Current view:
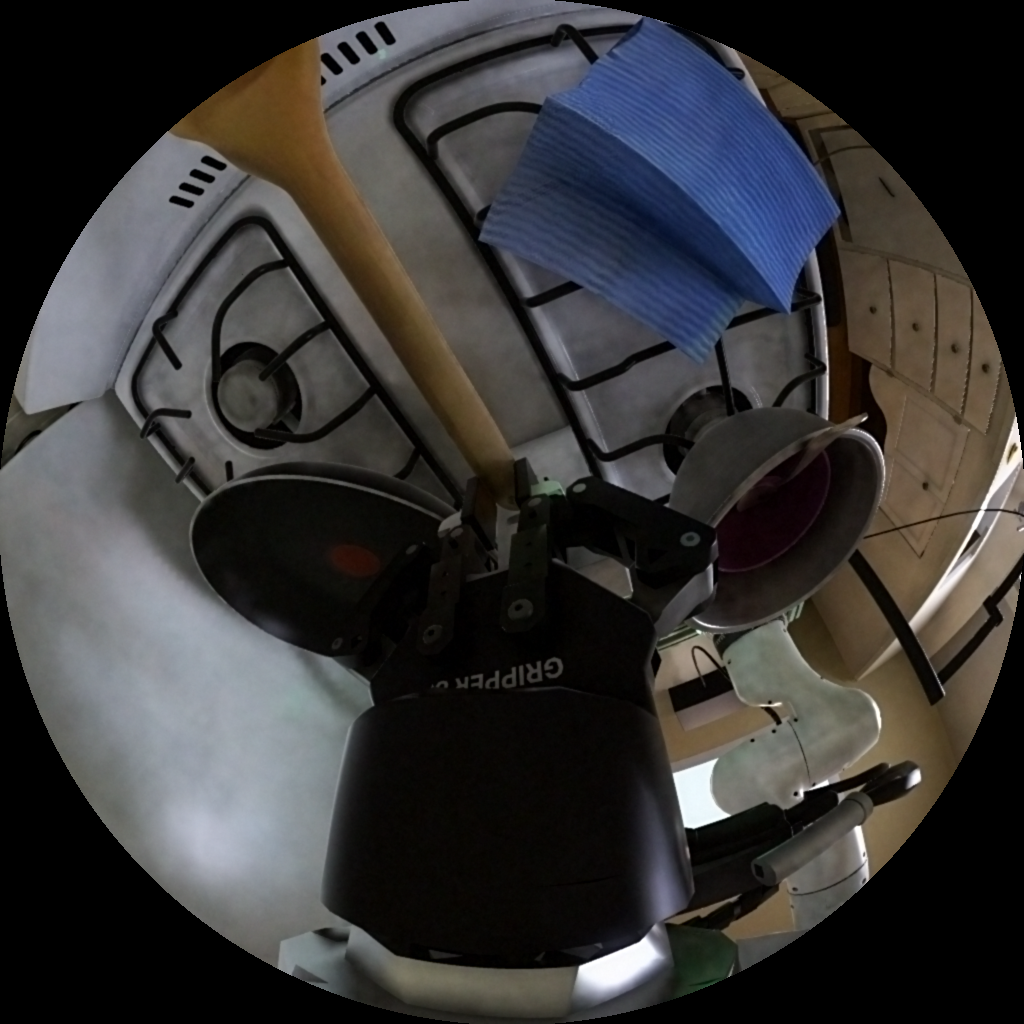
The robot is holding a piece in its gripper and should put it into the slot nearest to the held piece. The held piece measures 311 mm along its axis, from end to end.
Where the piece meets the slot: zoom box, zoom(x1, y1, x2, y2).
zoom(410, 370, 590, 550)
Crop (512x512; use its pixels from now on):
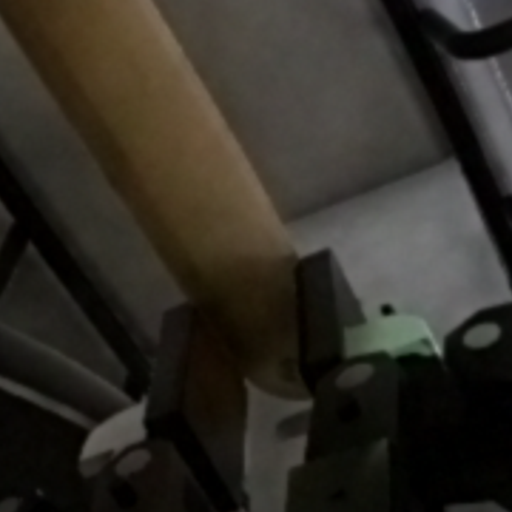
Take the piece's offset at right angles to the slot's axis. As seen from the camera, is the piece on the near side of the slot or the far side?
far
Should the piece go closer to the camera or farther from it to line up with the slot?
Closer
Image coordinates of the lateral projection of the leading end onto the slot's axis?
[313, 392]
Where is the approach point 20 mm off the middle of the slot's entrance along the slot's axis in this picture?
[284, 338]
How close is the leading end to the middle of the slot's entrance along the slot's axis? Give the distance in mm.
6.1 mm
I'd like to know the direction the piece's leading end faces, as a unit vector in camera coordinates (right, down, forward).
[0.38, 0.57, 0.73]
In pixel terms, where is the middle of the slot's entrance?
[325, 414]
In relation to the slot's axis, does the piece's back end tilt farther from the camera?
No
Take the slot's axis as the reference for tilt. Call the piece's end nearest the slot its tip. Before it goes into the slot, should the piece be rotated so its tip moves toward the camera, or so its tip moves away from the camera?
It should be rotated so its tip moves toward the camera.
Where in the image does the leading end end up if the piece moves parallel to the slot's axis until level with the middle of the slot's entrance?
[321, 410]
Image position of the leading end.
[309, 388]
